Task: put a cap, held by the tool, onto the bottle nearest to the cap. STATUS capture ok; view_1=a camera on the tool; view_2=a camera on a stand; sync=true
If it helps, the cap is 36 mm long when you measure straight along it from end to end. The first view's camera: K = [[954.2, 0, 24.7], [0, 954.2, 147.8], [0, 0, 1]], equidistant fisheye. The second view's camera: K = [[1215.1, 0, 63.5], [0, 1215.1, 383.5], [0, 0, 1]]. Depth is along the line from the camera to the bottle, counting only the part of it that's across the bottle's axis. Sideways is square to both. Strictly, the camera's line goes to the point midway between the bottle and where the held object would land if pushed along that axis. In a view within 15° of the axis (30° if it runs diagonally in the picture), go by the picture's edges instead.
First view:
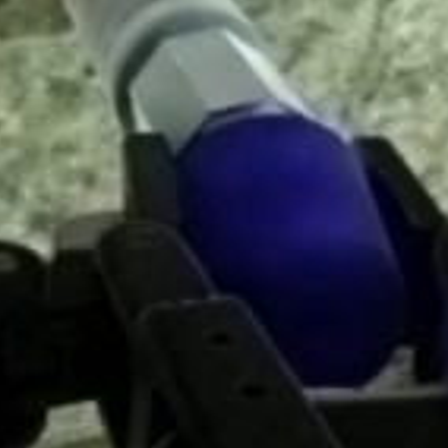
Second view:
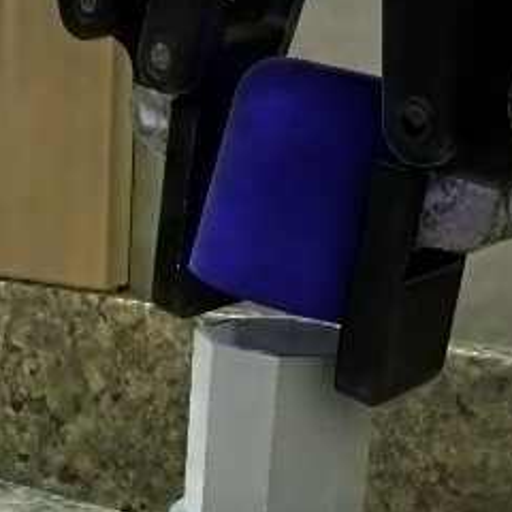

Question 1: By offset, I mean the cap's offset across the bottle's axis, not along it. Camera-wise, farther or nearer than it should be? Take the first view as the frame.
Farther

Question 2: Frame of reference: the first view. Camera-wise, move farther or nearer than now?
Nearer

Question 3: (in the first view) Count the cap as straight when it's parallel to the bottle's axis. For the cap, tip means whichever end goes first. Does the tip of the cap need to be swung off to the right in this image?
No.

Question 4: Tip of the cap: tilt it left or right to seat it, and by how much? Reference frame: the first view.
Left by 11°
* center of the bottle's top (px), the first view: (249, 174)
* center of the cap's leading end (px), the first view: (263, 203)
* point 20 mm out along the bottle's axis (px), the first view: (288, 235)
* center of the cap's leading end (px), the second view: (294, 290)
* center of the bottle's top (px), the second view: (286, 335)
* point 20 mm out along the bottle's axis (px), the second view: (295, 215)
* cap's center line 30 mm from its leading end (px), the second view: (345, 111)
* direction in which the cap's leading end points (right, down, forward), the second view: [-0.21, 0.93, 0.31]
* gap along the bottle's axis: 7 mm
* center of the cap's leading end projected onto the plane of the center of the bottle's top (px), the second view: (291, 333)
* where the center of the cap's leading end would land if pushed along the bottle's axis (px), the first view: (249, 181)

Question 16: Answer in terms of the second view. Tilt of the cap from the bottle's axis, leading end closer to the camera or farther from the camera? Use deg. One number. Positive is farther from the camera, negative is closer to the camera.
1
